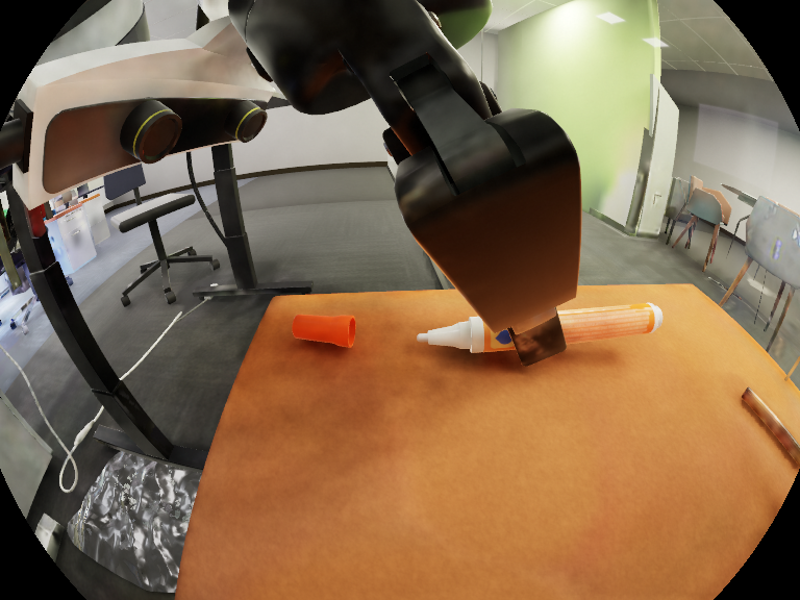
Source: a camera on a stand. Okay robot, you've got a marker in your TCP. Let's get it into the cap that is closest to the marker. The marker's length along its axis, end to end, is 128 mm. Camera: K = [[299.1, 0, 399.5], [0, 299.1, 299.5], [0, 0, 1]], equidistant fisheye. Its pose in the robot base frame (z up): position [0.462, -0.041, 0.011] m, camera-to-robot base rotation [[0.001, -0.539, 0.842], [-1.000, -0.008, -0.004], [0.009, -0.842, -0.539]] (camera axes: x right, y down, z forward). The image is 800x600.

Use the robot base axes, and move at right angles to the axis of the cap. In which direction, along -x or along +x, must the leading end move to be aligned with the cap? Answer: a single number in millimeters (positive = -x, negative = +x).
1.0
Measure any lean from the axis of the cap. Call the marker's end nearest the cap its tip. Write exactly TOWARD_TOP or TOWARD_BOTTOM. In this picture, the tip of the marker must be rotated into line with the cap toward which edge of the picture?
TOWARD_TOP
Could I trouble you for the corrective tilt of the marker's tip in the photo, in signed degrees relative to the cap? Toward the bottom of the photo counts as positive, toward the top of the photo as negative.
-7°
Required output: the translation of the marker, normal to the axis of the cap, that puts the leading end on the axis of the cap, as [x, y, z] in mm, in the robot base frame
[-1.0, 0.1, 1.5]
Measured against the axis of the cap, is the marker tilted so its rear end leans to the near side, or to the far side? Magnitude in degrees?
near side, 4°
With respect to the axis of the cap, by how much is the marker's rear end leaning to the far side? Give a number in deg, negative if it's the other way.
-4
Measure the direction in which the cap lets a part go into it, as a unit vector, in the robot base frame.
[0.11, 0.99, 0.00]
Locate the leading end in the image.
[417, 338]
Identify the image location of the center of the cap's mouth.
[351, 331]
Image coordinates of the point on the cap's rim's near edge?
[348, 331]
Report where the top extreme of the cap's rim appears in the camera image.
[353, 317]
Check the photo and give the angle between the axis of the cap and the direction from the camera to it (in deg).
76°
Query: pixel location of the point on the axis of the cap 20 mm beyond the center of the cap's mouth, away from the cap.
[395, 335]
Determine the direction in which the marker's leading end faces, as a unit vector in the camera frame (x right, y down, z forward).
[-0.99, 0.06, 0.13]
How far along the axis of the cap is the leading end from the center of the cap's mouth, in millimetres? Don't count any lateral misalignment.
29.5 mm
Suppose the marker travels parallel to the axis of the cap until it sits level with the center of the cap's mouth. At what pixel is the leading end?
[352, 332]
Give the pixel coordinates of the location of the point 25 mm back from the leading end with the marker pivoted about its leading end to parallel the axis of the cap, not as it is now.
[472, 341]
